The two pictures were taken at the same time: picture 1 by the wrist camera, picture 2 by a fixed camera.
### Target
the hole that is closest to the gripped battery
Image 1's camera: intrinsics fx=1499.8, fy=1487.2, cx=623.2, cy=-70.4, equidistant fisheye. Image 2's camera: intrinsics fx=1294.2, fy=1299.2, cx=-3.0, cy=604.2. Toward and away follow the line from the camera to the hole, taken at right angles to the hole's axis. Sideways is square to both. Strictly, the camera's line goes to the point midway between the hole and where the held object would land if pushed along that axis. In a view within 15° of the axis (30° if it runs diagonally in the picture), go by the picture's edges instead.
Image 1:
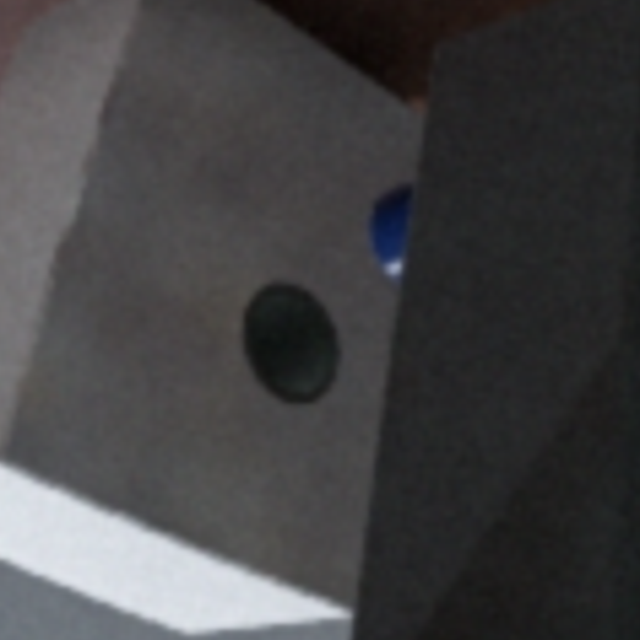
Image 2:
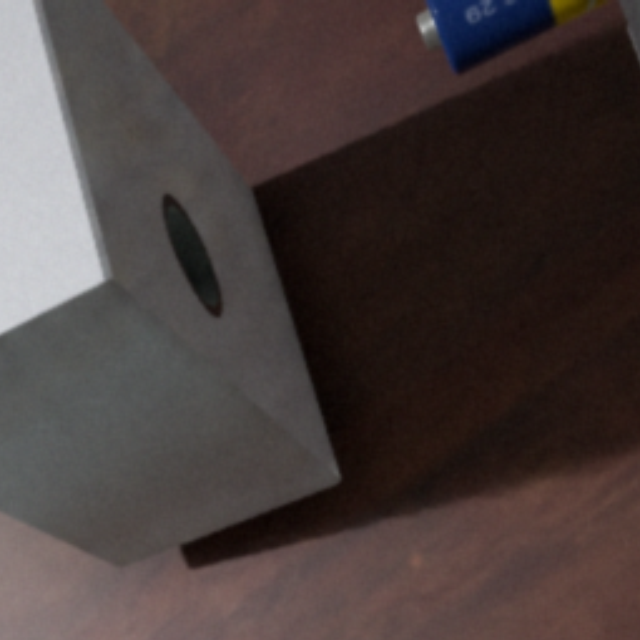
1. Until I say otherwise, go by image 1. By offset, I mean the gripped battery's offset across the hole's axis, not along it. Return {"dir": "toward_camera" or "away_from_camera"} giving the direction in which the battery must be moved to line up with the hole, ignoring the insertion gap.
{"dir": "away_from_camera"}
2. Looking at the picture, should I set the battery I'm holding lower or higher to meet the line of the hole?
lower
